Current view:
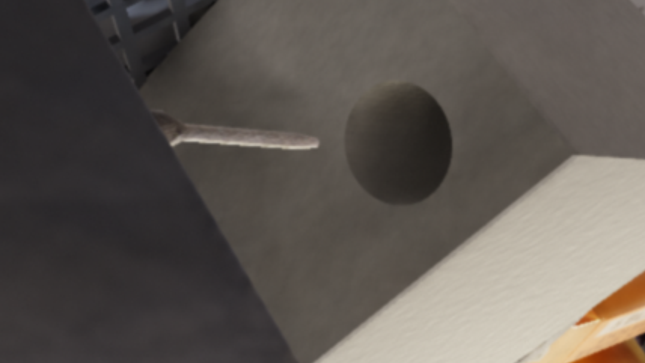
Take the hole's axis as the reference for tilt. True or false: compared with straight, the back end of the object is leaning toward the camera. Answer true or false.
false
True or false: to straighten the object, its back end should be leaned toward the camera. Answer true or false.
true
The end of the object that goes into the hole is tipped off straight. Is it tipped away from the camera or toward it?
toward
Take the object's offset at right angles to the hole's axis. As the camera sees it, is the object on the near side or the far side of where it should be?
the near side
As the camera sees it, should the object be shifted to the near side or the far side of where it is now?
the far side
